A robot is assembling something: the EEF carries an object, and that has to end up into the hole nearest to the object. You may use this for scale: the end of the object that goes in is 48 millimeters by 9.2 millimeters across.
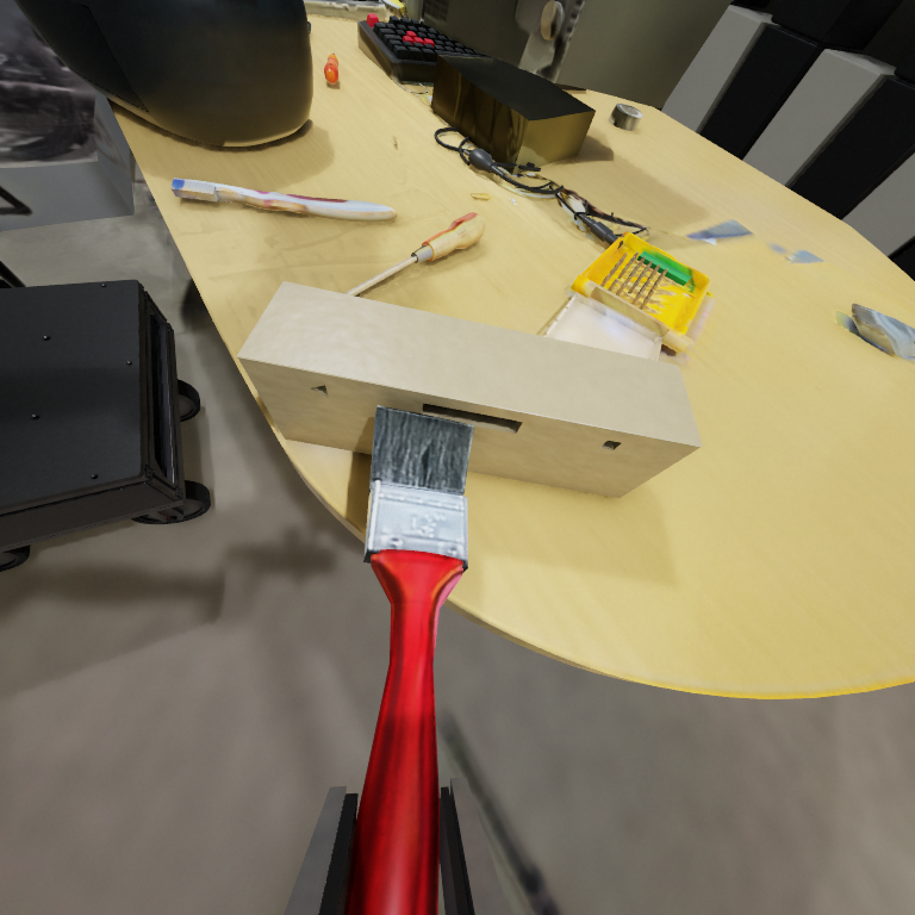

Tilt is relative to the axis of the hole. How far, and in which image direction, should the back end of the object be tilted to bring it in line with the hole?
7° to the left
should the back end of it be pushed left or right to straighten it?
left
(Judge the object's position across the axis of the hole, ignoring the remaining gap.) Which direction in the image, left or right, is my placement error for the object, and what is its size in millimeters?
Left, 22 mm
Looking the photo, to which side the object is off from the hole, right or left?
Left
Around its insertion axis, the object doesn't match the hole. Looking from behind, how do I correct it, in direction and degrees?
Counter-clockwise by 9°
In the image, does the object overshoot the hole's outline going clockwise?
Yes.
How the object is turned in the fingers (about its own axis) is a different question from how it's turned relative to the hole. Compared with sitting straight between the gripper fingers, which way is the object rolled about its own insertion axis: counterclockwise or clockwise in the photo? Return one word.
clockwise
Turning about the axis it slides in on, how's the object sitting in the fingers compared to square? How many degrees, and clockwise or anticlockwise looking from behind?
9 degrees clockwise
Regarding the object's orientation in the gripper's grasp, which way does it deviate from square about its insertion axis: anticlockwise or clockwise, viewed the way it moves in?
Clockwise
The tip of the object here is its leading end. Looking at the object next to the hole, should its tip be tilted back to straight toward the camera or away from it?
Its tip should be tilted back toward the camera.
